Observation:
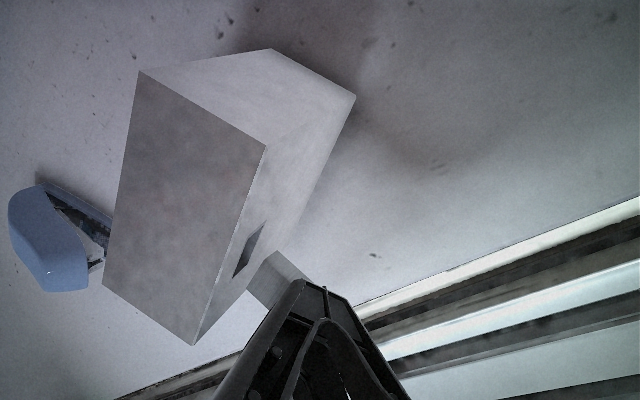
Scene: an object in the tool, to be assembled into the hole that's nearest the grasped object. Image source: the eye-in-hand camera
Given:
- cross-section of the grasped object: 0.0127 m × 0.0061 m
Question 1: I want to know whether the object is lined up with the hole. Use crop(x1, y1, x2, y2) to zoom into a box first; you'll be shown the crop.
crop(190, 190, 320, 320)
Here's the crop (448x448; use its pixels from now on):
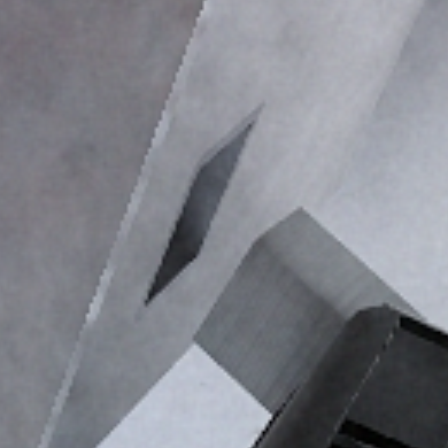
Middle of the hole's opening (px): (198, 215)
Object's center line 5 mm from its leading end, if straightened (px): (298, 309)
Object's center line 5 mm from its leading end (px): (291, 318)
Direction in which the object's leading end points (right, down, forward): [-0.75, -0.64, 0.19]
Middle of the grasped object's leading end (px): (244, 275)
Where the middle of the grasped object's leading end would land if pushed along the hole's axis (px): (183, 235)
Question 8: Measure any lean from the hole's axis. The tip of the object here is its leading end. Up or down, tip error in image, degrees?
Up 10°
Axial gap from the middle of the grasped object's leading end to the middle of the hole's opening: 0.006 m
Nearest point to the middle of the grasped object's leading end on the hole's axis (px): (258, 254)
